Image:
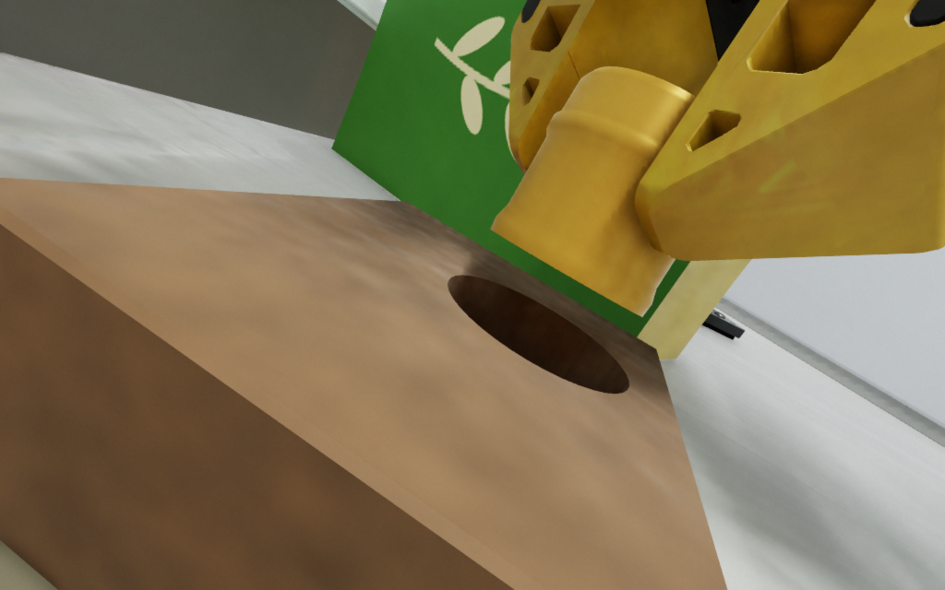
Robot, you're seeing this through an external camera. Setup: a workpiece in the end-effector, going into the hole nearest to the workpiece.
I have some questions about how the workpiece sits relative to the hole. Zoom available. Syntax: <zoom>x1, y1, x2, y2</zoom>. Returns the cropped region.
<zoom>350, 30, 780, 460</zoom>
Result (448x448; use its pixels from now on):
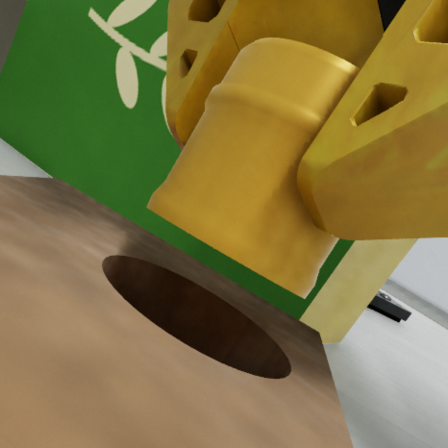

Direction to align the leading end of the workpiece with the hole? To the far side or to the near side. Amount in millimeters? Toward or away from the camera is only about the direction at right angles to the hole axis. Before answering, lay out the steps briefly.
Bottom at [224, 251], hole at [196, 310]
Gap along the axis ≈ 10.0 mm
Pushed straight in, it lands at [197, 295]
Its miss has a component of 12.8 px to the far side
Scale that way ≈ 1.36 px/mm
Offset = 12.8 / 1.36 = 9.4 mm
So: 9.4 mm to the near side

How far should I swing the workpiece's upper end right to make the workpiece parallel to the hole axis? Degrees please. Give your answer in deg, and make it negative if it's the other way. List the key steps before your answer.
Bottom at [224, 251]
30 mm back along its center line: [311, 106]
If it were straight, that would be at [313, 102]
The difference has a component of 0.0 px right
At about 5.76 px/mm, that's 0.0 / 5.76 = 0.0 mm
Its upper end leans asin(0.0 / 30) = 0° that way
So: 0

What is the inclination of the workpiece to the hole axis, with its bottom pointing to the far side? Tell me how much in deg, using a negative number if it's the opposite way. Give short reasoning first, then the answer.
Bottom at [224, 251]
30 mm back along its center line: [311, 106]
If it were straight, that would be at [313, 102]
The difference has a component of 3.6 px to the far side
At about 0.97 px/mm, that's 3.6 / 0.97 = 3.7 mm
Its upper end leans asin(3.7 / 30) = 7° that way, so its bottom points to the near side
So: -7

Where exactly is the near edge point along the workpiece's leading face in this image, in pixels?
[222, 253]

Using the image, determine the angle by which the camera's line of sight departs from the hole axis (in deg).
75

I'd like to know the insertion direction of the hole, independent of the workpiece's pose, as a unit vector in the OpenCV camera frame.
[-0.47, 0.84, 0.27]

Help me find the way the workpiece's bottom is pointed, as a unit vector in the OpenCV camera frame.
[-0.49, 0.86, 0.15]

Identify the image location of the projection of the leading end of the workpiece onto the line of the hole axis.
[226, 262]
